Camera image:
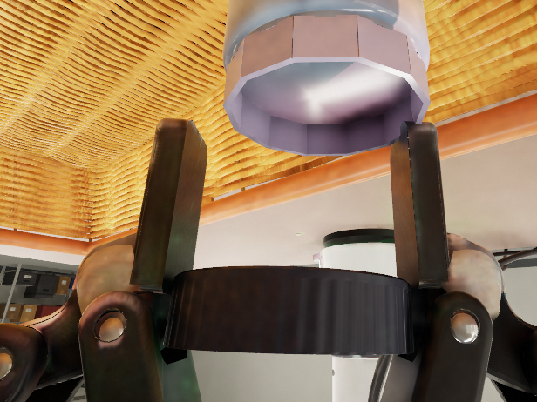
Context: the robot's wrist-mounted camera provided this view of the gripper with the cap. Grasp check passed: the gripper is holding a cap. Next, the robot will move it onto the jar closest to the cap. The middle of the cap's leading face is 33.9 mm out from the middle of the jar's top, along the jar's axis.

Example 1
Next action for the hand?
Move the cap 6.8 mm to the right and 16.4 mm nearer to the camera. Then guide it straight on.

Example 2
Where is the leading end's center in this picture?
[294, 282]

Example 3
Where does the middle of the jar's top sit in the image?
[326, 117]

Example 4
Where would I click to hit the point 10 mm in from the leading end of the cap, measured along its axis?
[291, 330]

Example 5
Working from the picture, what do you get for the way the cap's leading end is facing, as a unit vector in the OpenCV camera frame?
[0.02, -0.91, 0.42]

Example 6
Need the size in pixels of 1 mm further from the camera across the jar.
2.1

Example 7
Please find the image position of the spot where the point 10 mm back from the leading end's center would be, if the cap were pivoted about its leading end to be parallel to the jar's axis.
[292, 330]

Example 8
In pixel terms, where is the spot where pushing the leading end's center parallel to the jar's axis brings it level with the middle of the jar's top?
[297, 147]

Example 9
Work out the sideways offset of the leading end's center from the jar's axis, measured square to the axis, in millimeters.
17.7
